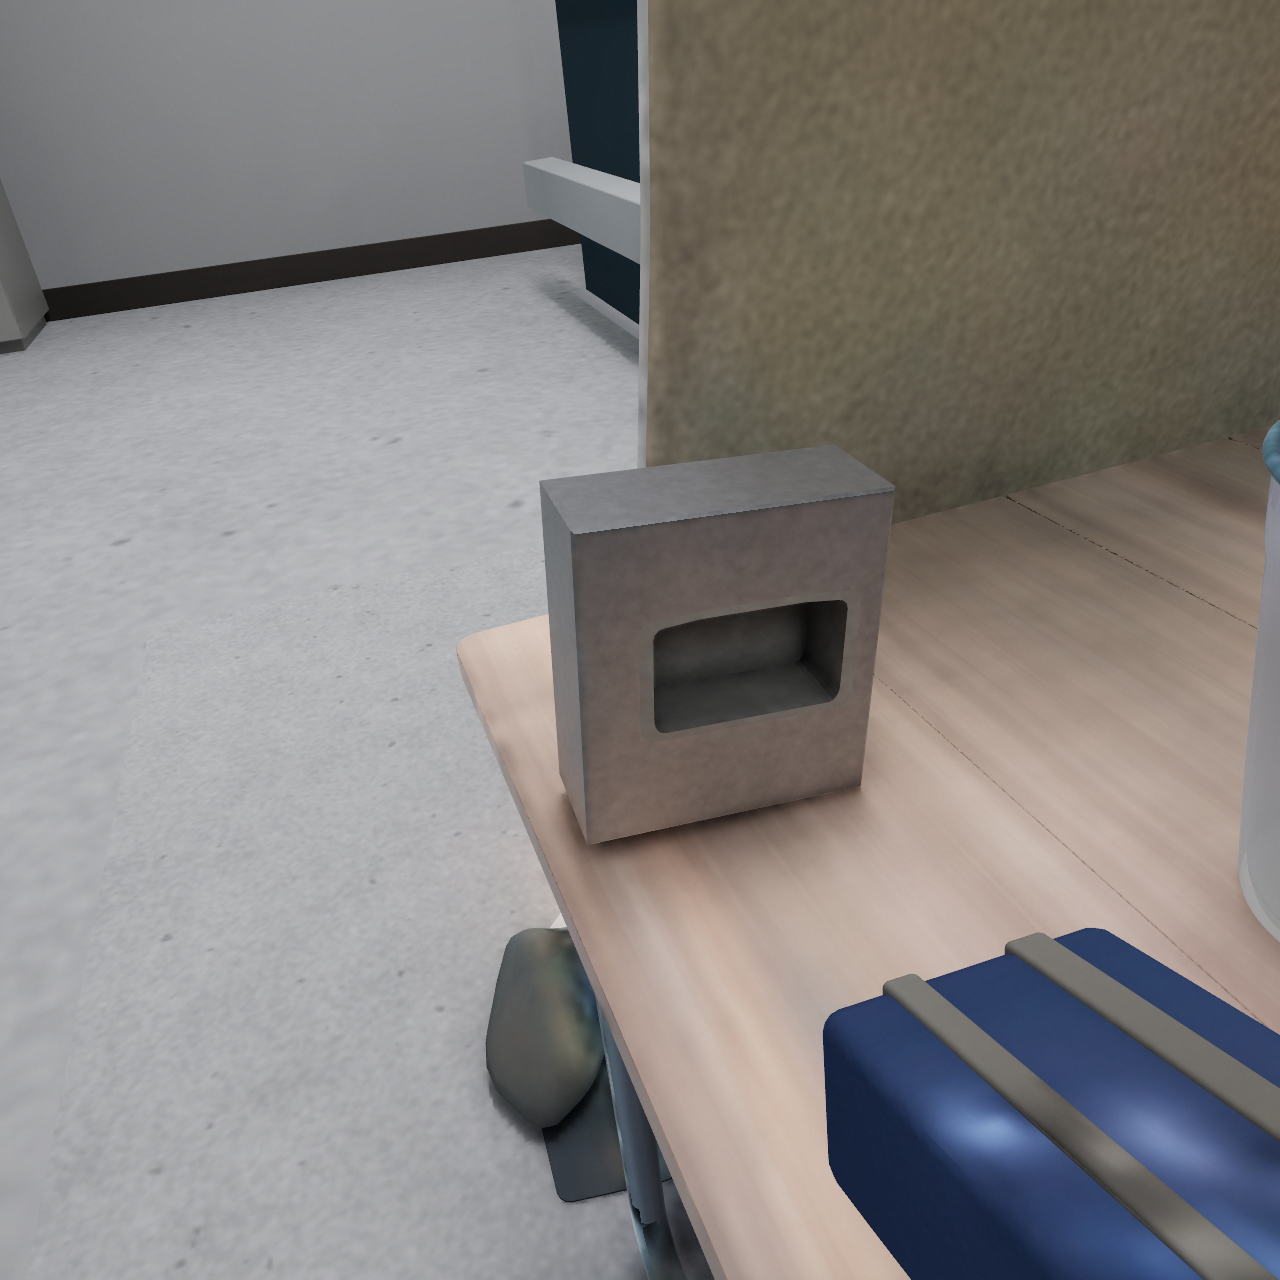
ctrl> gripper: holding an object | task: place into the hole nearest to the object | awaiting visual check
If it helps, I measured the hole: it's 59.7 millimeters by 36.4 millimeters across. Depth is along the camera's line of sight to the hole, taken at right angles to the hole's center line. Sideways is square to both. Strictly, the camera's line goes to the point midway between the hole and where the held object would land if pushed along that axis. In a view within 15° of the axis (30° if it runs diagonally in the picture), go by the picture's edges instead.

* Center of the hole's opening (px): (751, 665)
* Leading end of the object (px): (963, 1039)
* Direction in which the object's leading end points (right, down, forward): [-0.36, -0.21, 0.91]
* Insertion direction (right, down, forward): [-0.29, -0.47, 0.83]
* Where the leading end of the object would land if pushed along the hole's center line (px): (689, 647)
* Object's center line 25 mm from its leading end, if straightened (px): (1057, 1173)
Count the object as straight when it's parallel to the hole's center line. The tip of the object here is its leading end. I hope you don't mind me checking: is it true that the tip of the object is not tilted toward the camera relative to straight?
Yes
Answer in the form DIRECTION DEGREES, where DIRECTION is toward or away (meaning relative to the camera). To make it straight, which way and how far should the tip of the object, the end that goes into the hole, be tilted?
toward 11
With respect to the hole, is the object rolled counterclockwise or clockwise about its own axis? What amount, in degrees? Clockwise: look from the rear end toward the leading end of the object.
1° clockwise
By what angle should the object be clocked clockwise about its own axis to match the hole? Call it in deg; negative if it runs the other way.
-1
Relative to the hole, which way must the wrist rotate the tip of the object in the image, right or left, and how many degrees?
Right, 12 degrees
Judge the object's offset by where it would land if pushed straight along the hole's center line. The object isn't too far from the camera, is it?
No, it isn't.
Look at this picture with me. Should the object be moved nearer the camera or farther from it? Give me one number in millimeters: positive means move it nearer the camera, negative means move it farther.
-18 mm
